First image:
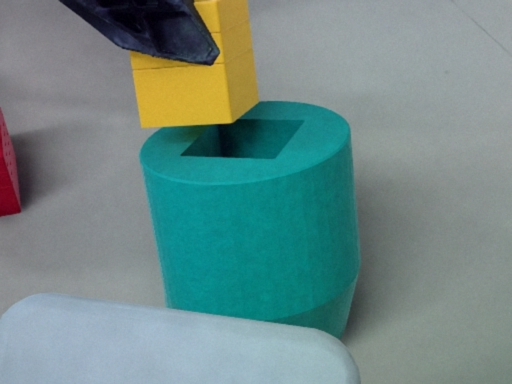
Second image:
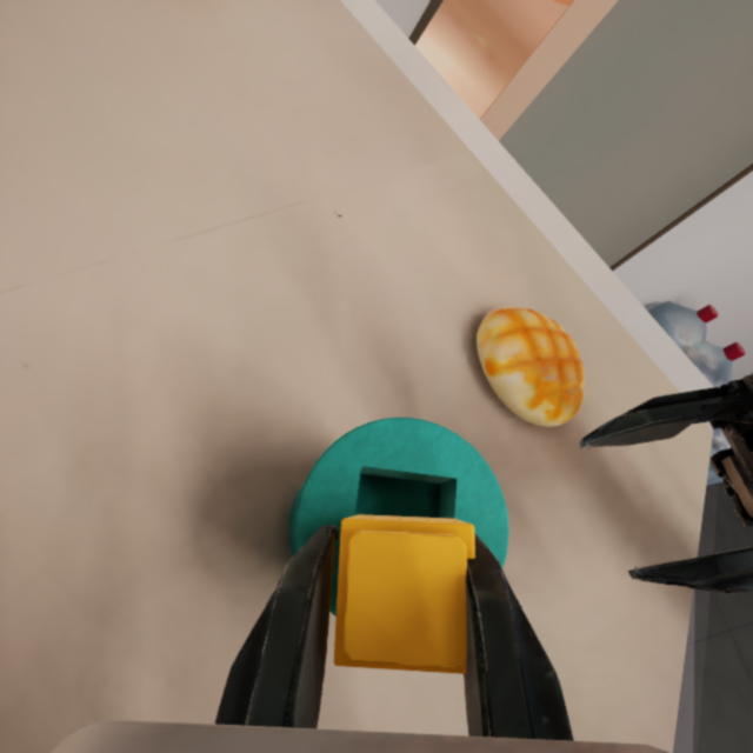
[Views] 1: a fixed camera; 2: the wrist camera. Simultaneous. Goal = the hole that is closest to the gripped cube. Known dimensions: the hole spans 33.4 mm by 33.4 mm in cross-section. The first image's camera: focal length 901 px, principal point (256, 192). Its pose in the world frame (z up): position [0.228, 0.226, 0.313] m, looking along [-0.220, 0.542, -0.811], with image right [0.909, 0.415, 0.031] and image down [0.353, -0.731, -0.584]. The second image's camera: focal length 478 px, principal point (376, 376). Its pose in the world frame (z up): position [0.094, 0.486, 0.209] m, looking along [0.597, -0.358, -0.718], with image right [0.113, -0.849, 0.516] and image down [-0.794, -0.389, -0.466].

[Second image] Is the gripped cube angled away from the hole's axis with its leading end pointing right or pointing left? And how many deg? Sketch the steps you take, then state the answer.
Leading end at (405, 570)
30 mm back along its center line: (405, 587)
If it were straight, that would be at (423, 582)
The difference has a component of 17.2 px left
At about 4.01 px/mm, that's 17.2 / 4.01 = 4.3 mm
Its back end leans asin(4.3 / 30) = 8° that way, so its leading end points right
Final answer: 8° right
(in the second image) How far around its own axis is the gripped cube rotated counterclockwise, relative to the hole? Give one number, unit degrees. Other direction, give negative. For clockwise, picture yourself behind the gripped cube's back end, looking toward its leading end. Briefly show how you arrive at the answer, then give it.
Across its leading end, its midline runs from (354, 567) to (457, 573)
Matched to the hole, that would run from (354, 563) to (457, 577)
So it's rolled about 5° counterclockwise
Final answer: 5
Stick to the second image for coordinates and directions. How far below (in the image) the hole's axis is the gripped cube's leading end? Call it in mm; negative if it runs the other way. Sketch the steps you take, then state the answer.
Leading end at (405, 570), hole at (404, 522)
Gap along the axis ≈ 8.3 mm
Pushed straight in, it lands at (401, 567)
Its miss has a component of 45.1 px down in the image
Scale that way ≈ 3.23 px/mm
Offset = 45.1 / 3.23 = 14.0 mm
Final answer: 14.0
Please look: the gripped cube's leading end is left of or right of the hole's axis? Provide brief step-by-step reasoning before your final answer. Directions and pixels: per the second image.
Leading end at (405, 570), hole at (404, 522)
Gap along the axis ≈ 8.3 mm
Pushed straight in, it lands at (401, 567)
Its miss has a component of 3.5 px left
Scale that way ≈ 3.02 px/mm
Offset = 3.5 / 3.02 = 1.2 mm
Final answer: left
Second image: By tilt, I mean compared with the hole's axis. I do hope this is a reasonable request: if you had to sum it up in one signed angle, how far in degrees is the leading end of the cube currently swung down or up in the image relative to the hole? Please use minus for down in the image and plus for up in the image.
+2°
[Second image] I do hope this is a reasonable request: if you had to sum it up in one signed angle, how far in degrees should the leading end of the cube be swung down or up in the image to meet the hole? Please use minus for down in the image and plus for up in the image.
-2°
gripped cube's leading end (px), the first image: (202, 114)
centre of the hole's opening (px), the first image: (244, 137)
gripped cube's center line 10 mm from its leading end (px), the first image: (198, 85)
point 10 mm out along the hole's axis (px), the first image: (240, 109)
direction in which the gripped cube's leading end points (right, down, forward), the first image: [0.12, 0.95, 0.28]
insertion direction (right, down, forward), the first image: [0.12, 0.90, 0.42]
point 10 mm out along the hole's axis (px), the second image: (409, 522)
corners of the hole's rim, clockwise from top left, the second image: (361, 465), (457, 478), (450, 582), (347, 570)
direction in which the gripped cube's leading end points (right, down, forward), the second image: [0.06, 0.25, 0.97]
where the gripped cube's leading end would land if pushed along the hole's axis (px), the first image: (205, 137)
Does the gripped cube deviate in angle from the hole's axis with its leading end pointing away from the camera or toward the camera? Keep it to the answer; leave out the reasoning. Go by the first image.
toward
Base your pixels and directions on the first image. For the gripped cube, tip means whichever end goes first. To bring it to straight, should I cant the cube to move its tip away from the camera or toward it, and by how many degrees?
Tip away from the camera, 8°
